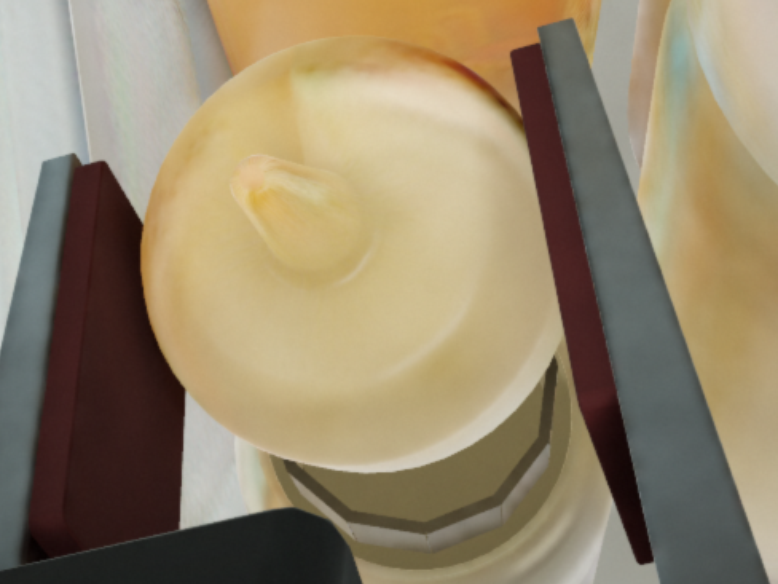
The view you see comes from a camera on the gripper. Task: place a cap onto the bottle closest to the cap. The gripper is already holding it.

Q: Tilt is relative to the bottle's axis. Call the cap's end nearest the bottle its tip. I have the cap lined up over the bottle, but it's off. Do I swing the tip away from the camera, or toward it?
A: Toward the camera.
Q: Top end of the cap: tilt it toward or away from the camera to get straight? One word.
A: away
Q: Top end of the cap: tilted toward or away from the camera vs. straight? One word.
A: toward
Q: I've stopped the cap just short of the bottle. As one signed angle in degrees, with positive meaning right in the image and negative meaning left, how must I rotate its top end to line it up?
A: 11°
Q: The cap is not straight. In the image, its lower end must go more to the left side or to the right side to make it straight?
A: left
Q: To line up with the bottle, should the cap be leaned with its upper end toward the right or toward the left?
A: Its upper end should be leaned toward the right.
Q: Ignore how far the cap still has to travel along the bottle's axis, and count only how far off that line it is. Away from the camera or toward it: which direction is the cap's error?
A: Away from the camera.
